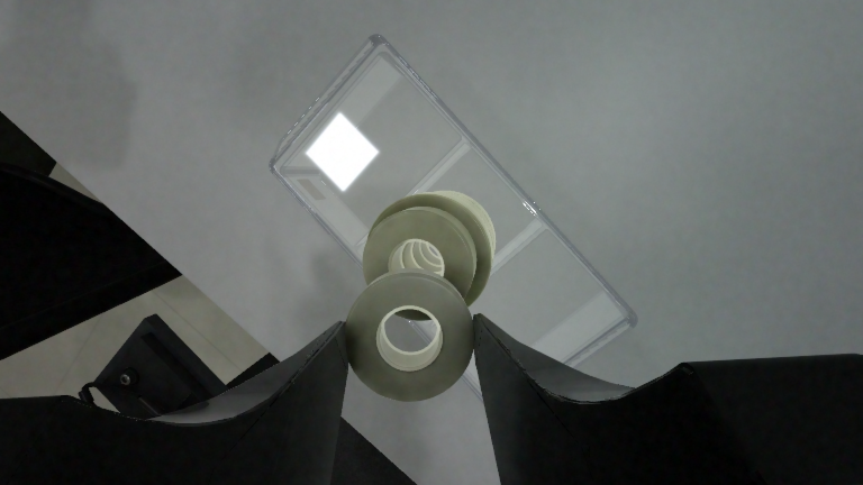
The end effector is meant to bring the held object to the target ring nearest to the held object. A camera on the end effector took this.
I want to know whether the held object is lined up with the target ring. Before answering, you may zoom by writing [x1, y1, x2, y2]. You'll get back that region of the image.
[230, 70, 610, 450]
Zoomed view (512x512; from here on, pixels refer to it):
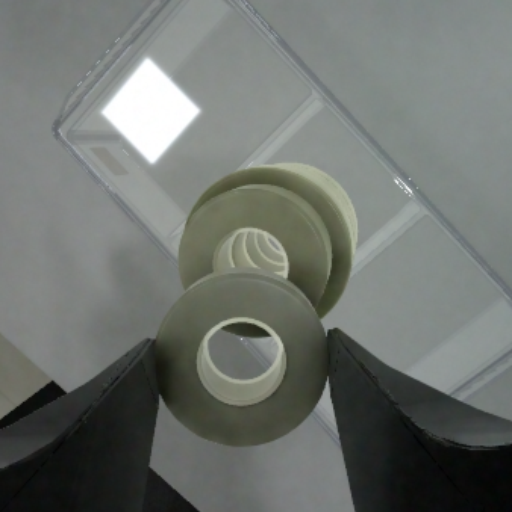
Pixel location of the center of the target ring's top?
[249, 265]
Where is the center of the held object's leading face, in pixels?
[243, 344]
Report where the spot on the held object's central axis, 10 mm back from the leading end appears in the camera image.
[242, 353]
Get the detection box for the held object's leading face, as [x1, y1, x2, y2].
[164, 266, 322, 422]
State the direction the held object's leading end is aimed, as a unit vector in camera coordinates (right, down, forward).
[-0.02, -0.04, 1.00]
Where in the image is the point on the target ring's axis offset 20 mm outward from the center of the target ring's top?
[233, 283]
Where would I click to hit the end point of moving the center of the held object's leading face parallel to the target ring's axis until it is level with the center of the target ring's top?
[249, 335]
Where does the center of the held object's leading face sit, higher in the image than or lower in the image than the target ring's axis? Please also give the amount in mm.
22.5 mm lower
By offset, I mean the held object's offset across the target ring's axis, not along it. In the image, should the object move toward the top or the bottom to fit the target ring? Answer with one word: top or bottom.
top
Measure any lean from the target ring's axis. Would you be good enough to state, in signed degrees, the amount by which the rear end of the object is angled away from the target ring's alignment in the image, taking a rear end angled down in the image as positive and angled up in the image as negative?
-8°
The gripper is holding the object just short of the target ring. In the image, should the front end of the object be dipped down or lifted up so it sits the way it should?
up
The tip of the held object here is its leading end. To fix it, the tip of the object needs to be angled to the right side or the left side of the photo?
It needs to be angled to the right side.
